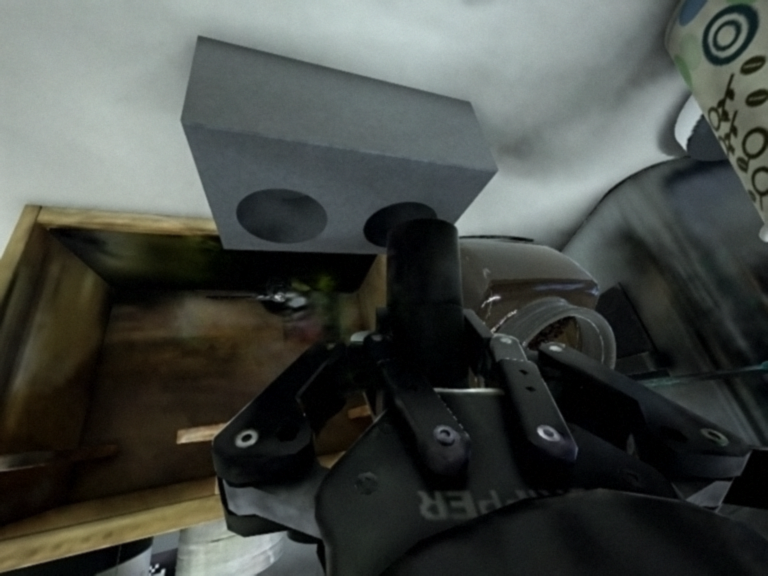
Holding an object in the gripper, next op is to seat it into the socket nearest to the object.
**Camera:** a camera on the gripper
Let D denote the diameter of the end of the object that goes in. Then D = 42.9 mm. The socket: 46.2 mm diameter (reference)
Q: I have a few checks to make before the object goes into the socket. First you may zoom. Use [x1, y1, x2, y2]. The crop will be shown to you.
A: [310, 180, 550, 420]
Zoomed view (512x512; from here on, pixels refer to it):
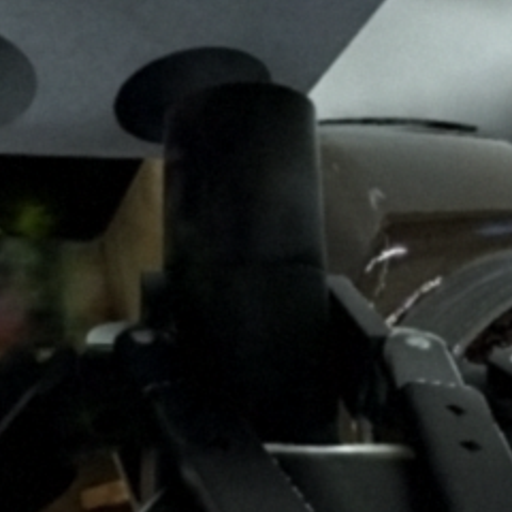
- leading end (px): (238, 117)
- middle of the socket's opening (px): (192, 101)
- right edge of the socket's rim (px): (272, 81)
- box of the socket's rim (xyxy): [113, 46, 271, 145]
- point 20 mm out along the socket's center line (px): (205, 160)
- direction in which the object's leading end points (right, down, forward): [0.01, -0.97, 0.26]
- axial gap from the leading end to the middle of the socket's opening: 8.0 mm
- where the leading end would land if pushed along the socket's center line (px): (233, 94)
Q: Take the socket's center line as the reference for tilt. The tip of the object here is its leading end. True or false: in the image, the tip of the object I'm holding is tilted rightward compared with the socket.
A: True
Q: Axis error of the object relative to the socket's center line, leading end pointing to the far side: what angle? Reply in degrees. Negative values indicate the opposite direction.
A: -7
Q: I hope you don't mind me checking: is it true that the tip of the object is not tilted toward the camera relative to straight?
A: No
